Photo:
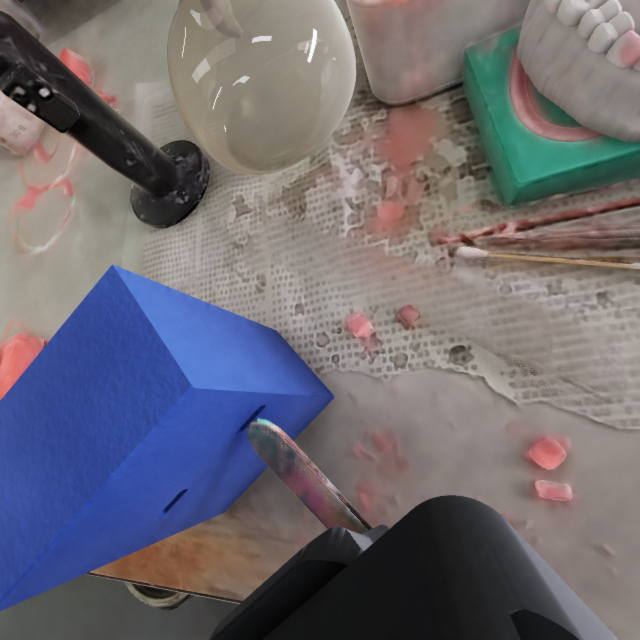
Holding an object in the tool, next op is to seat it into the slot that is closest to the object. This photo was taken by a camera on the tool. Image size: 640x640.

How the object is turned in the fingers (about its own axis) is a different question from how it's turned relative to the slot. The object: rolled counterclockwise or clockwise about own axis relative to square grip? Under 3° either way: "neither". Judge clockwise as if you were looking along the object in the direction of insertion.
counterclockwise
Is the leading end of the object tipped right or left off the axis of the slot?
left
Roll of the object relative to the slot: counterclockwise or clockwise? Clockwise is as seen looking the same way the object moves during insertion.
counterclockwise
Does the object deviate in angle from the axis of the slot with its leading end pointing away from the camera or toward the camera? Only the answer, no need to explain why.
toward
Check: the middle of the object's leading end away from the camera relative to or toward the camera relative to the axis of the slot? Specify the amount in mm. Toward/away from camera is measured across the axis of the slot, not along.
toward, 2.5 mm
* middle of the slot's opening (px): (250, 419)
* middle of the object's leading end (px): (250, 421)
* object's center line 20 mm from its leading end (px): (295, 470)
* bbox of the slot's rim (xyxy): [234, 405, 266, 434]
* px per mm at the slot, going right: 3.3
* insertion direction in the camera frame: [-0.63, -0.64, 0.43]
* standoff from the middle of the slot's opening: 1.6 mm
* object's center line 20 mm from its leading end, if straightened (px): (289, 476)
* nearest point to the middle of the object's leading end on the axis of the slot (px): (253, 423)
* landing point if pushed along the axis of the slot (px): (248, 417)
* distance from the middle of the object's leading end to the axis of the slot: 2.6 mm
